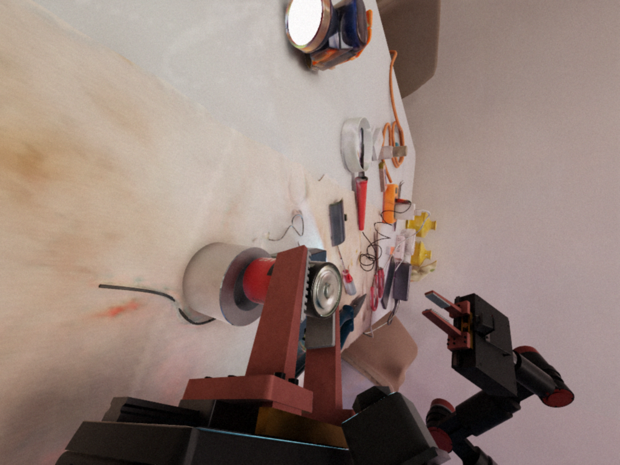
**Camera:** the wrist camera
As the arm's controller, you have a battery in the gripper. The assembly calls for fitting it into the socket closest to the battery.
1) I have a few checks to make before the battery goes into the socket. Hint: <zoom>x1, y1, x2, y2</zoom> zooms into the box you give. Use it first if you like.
<zoom>170, 210, 360, 400</zoom>
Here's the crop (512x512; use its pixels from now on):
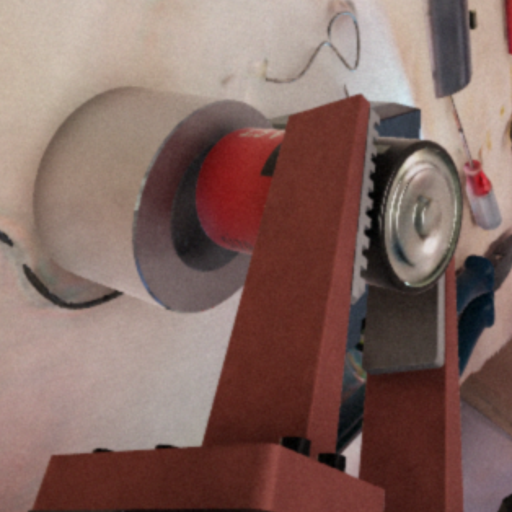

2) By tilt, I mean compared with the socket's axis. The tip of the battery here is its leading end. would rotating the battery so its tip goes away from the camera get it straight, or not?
no

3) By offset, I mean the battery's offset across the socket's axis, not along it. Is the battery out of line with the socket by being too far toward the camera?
No

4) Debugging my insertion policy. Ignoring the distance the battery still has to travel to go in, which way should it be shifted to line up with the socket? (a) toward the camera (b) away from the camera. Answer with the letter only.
a

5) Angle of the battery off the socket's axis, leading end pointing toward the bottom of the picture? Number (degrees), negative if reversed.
2

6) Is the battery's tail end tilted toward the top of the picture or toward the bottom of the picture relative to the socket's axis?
Up

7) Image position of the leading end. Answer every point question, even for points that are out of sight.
(244, 187)

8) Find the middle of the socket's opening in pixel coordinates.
(220, 205)

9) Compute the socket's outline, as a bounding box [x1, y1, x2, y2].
[170, 140, 263, 271]

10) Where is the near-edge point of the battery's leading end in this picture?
(196, 176)

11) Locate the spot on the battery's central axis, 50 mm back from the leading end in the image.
(397, 211)

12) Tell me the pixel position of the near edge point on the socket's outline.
(174, 194)

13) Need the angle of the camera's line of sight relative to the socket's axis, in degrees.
49 deg

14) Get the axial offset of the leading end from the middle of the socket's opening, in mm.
4.7 mm

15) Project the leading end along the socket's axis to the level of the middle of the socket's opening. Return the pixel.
(230, 184)

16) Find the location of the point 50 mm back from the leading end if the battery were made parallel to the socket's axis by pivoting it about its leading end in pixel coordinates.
(413, 226)
